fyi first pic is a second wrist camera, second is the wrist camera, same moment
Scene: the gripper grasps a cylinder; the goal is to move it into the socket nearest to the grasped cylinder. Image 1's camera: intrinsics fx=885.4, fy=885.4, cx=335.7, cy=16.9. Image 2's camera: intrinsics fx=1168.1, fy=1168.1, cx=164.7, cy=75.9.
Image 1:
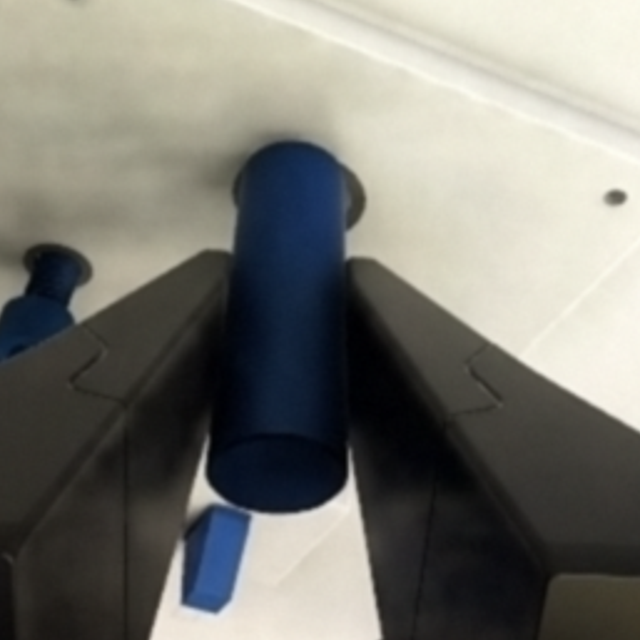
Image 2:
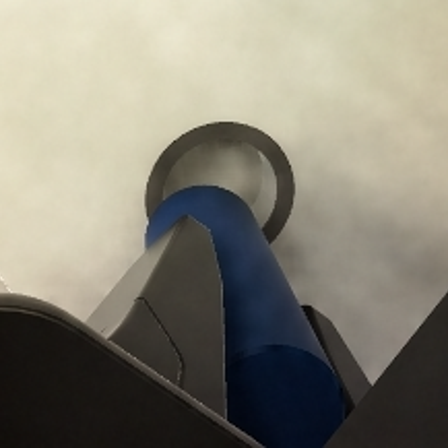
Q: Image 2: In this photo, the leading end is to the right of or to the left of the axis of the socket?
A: left
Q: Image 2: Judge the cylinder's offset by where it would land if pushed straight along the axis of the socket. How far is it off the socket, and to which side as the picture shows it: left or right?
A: 3.1 mm to the left
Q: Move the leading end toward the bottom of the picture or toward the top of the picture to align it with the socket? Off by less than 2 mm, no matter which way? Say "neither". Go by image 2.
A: up
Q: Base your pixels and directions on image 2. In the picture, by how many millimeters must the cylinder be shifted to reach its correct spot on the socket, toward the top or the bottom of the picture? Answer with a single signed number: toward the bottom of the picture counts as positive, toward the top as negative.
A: -5.6 mm
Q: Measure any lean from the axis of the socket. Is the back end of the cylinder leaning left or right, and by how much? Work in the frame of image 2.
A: Left, 4°
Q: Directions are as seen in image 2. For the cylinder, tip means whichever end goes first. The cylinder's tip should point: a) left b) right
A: a
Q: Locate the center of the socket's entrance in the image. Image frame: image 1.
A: (298, 198)
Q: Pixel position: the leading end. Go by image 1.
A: (293, 177)
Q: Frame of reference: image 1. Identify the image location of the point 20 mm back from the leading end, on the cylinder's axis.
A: (287, 276)
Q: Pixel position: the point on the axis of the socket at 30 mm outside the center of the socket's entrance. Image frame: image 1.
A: (278, 361)
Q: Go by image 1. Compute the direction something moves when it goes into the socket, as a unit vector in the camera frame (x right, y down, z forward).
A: [0.06, -0.59, 0.81]
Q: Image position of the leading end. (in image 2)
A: (201, 237)
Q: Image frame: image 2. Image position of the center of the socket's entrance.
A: (220, 195)
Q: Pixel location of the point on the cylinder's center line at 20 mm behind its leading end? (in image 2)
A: (223, 297)
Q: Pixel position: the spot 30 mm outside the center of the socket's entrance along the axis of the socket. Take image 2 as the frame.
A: (279, 280)
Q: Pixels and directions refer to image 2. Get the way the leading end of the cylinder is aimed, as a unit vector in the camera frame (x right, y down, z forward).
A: [-0.11, -0.25, 0.96]
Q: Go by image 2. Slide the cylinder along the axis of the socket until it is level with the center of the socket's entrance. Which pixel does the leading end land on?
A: (199, 233)
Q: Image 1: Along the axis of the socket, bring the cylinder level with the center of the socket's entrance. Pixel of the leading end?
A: (294, 170)
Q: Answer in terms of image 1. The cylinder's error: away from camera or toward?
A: Toward the camera.
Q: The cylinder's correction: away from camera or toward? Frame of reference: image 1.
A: Away from the camera.
